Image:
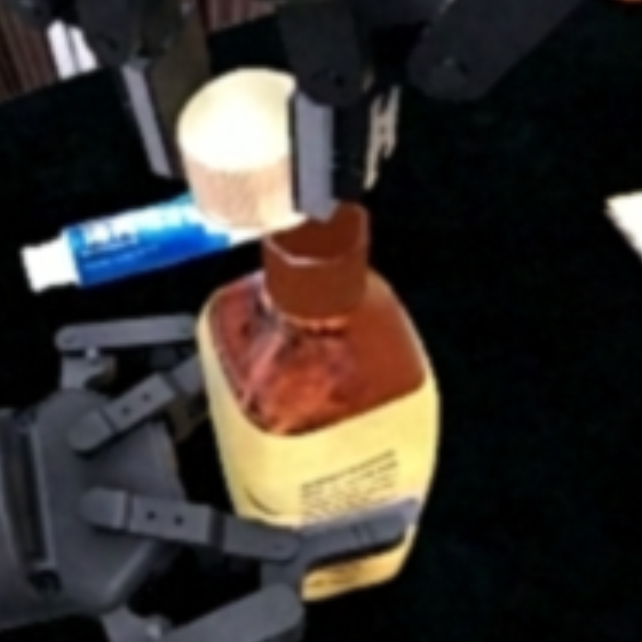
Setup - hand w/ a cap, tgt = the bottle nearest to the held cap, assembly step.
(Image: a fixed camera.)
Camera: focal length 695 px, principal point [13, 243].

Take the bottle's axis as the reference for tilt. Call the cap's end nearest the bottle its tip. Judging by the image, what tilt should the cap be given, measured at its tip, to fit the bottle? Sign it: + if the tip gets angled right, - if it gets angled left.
-4°

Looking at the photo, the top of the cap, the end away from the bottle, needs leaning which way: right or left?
right

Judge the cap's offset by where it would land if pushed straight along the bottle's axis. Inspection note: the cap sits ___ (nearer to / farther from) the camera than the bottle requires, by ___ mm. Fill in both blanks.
Farther from, 10.5 mm

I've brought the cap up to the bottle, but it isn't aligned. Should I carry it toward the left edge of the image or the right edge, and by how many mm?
The right edge, 12.5 mm

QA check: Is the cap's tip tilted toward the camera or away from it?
The tip is tilted 7° away from the camera.

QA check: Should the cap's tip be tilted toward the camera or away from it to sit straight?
The tip should be tilted 7° toward the camera.
